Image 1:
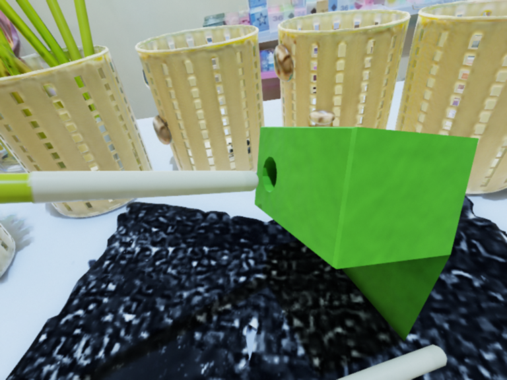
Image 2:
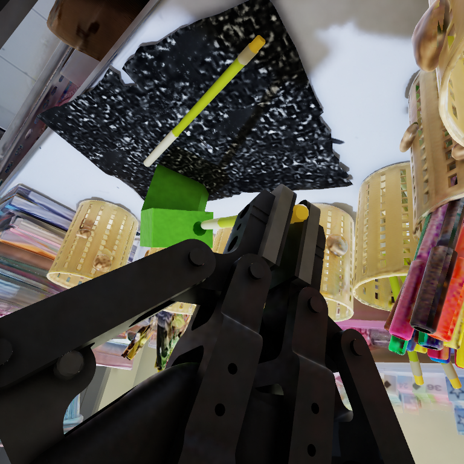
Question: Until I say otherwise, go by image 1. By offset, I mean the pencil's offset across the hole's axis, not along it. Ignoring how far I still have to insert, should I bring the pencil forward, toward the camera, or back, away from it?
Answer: I should bring it forward.

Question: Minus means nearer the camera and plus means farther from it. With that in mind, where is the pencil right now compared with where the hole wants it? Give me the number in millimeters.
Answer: +2.9 mm

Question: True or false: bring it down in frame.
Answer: False

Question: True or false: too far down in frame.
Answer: True

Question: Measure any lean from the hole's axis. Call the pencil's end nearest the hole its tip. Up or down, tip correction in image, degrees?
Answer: Down 1.7°

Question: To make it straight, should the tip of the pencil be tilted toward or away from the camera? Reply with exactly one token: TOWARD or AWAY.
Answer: TOWARD
